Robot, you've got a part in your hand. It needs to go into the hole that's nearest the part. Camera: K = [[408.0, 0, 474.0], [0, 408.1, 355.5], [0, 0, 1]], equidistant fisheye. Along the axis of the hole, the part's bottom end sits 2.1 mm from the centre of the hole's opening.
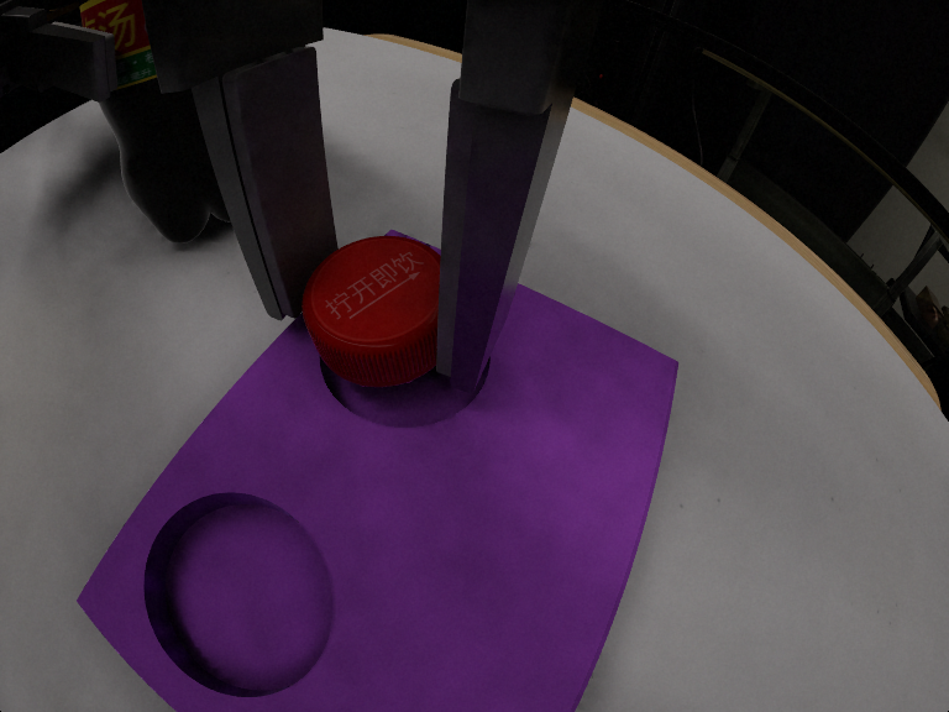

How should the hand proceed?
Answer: Tilt the part's tail end 6° to the right and 4° further from the camera, pivoting on its bottom. Move the part 4.2 mm to the right and 5.0 mm nearer to the camera. Then push it straight in.
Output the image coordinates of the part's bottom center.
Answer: (384, 324)
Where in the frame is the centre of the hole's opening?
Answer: (404, 349)
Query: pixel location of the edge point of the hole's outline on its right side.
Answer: (489, 348)
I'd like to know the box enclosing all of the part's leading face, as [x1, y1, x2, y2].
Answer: [316, 271, 455, 388]
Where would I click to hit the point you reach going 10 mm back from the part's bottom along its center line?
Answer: (378, 293)
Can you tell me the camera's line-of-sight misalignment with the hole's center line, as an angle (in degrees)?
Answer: 37°
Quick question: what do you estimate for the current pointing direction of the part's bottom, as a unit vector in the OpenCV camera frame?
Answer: [-0.05, 0.51, 0.86]
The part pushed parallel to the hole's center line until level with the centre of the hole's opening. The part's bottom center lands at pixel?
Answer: (385, 330)
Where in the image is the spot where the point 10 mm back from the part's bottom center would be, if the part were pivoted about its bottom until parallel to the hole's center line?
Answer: (383, 290)
